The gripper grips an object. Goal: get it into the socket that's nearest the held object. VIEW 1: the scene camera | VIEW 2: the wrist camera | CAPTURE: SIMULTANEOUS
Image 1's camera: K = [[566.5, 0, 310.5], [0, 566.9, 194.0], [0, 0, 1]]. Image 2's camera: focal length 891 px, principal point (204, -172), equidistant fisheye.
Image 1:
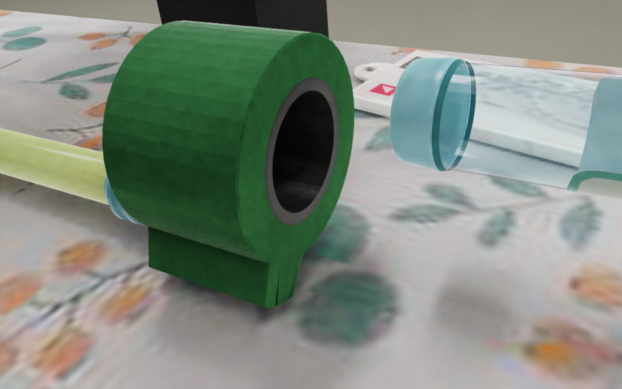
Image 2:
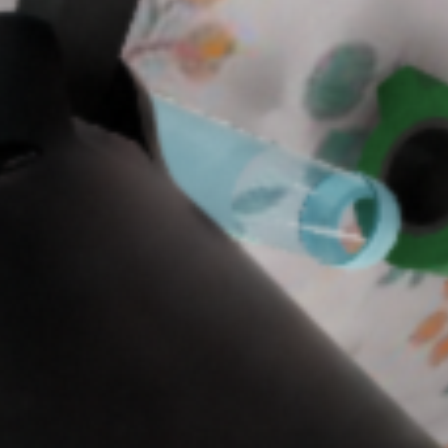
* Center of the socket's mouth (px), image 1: (305, 152)
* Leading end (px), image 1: (409, 110)
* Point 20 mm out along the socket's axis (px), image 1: (368, 165)
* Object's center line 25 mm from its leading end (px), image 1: (495, 121)
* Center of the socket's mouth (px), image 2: (426, 176)
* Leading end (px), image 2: (363, 225)
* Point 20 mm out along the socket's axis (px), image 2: (391, 163)
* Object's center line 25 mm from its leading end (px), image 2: (315, 210)
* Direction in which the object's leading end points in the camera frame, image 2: [0.70, 0.49, 0.51]
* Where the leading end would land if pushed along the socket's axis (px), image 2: (407, 237)
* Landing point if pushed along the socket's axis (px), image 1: (337, 100)
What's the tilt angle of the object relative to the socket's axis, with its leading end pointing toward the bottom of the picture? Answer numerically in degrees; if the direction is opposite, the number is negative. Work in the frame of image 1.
1
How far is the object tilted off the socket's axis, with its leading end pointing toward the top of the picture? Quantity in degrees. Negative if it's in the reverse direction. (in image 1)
-1
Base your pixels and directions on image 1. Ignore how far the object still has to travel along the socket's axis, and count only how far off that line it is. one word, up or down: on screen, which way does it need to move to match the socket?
down
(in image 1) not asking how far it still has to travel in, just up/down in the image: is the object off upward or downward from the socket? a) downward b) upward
b
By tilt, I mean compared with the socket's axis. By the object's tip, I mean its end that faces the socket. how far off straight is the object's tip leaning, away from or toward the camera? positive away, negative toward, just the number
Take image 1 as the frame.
+4°
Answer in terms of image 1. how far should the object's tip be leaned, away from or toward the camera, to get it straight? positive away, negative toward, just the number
-4°
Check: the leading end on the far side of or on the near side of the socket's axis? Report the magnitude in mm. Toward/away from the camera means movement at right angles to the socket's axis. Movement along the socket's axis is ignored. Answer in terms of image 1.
14.9 mm to the far side
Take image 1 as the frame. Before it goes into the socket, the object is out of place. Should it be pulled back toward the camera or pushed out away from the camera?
Pulled back
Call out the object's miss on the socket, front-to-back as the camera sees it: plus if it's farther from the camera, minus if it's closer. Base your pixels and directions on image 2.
-0.7 mm
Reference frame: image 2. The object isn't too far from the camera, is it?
No, it isn't.
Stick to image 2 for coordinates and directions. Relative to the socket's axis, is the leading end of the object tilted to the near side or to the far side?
Far side
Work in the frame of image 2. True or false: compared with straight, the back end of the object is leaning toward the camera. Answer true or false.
true
